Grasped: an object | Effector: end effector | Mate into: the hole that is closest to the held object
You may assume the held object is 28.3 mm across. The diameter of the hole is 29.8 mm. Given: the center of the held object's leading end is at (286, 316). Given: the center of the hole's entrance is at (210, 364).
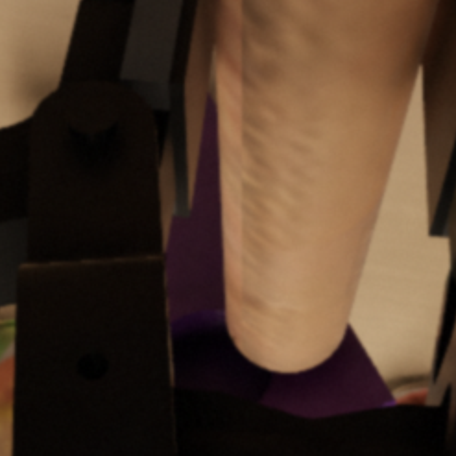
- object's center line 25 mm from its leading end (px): (291, 275)
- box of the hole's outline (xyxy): [146, 310, 273, 422]
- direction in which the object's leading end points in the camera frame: [-0.07, 0.33, 0.94]
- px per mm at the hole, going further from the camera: 3.8
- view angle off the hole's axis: 28 deg
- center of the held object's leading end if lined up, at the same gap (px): (208, 348)
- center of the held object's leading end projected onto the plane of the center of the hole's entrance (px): (286, 332)
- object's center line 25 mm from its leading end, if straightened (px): (287, 257)

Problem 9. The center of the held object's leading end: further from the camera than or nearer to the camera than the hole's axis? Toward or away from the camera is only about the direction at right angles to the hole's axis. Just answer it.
further

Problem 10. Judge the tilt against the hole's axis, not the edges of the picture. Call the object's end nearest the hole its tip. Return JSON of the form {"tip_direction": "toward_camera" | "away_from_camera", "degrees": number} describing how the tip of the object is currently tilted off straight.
{"tip_direction": "away_from_camera", "degrees": 10}

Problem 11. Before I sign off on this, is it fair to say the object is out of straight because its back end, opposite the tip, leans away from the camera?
No
